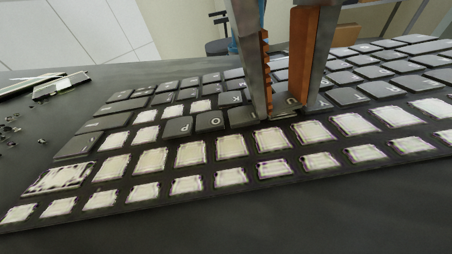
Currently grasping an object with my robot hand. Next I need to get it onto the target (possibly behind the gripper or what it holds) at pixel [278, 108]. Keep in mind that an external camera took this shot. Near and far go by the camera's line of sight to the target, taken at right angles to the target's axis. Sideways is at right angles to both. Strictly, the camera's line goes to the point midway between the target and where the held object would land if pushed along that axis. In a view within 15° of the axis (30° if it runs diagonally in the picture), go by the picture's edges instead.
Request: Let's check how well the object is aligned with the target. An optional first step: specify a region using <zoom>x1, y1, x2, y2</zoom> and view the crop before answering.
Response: <zoom>240, 50, 340, 150</zoom>
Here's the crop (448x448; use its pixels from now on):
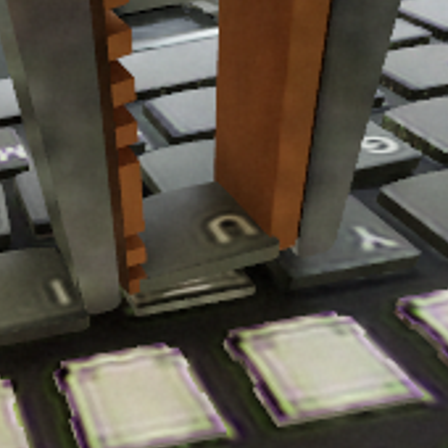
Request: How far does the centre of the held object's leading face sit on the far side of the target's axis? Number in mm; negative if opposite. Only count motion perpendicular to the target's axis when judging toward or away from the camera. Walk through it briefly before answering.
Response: Leading end at (183, 238), target at (173, 264)
Gap along the axis ≈ 3.7 mm
Pushed straight on, it lands at (179, 263)
Its miss has a component of 1.1 px away from the camera
Scale that way ≈ 4.94 px/mm
Offset = 1.1 / 4.94 = 0.2 mm
=> +0.2
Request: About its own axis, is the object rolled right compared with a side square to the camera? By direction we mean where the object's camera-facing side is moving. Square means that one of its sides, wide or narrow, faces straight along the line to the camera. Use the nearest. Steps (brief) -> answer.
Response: Across its leading end, its midline runs from (118, 255) to (249, 220)
Square to the camera, that would run from (116, 243) to (255, 232)
So it's rolled about 19° right
=> Yes
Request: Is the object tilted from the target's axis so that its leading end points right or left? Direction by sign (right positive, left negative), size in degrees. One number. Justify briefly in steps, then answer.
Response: Leading end at (183, 238)
10 mm back along its center line: (181, 163)
If it were straight, that would be at (194, 160)
The difference has a component of 12.4 px left
At about 9.93 px/mm, that's 12.4 / 9.93 = 1.2 mm
Its rear end leans asin(1.2 / 10) = 7° that way, so its leading end points right
=> +7
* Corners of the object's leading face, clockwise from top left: (101, 222), (222, 188), (281, 257), (138, 294)
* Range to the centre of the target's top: 8.2 cm
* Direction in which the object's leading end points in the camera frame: [0.28, 0.70, 0.66]
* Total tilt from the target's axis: 7°
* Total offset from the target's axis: 0.6 mm
